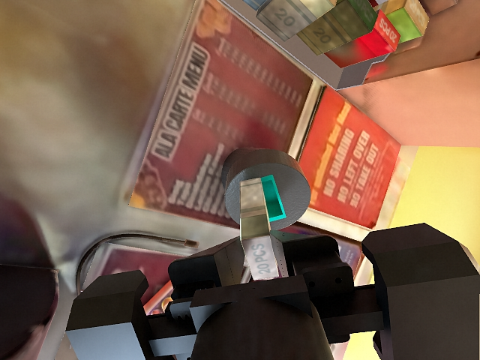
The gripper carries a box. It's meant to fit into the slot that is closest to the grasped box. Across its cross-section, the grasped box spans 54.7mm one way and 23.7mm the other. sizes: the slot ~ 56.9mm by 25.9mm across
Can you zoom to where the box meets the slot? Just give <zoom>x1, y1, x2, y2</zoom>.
<zoom>190, 130, 340, 280</zoom>
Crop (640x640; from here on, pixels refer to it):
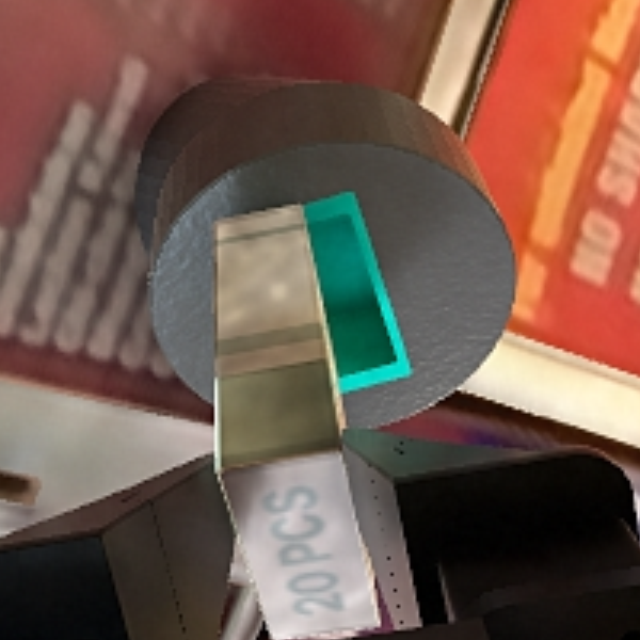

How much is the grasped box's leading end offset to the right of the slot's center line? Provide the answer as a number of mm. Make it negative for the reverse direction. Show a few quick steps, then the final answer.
Leading end at [276, 293], slot at [331, 303]
Gap along the axis ≈ 10.9 mm
Pushed straight in, it lands at [274, 270]
Its miss has a component of 52.6 px left
Scale that way ≈ 3.5 px/mm
Offset = 52.6 / 3.5 = 15.0 mm
=> -15.0

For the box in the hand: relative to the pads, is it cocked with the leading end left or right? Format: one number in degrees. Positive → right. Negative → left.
0

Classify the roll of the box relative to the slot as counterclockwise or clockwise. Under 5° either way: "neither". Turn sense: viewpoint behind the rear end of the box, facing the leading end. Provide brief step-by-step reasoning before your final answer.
Across its leading end, its midline runs from [234, 301] to [319, 285]
Matched to the slot, that would run from [235, 305] to [318, 282]
So it's rolled about 7° clockwise
=> Clockwise

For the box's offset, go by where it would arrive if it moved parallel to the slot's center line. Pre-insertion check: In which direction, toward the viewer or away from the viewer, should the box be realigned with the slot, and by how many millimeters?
Away from the viewer, 14.1 mm

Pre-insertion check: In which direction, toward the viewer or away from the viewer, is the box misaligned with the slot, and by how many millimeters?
Toward the viewer, 14.1 mm

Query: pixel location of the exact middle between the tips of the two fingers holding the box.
[290, 456]

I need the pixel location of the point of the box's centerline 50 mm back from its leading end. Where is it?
[290, 426]

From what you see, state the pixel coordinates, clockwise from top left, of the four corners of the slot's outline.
[259, 238], [349, 212], [398, 362], [316, 383]

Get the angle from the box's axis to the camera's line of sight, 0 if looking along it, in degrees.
38°
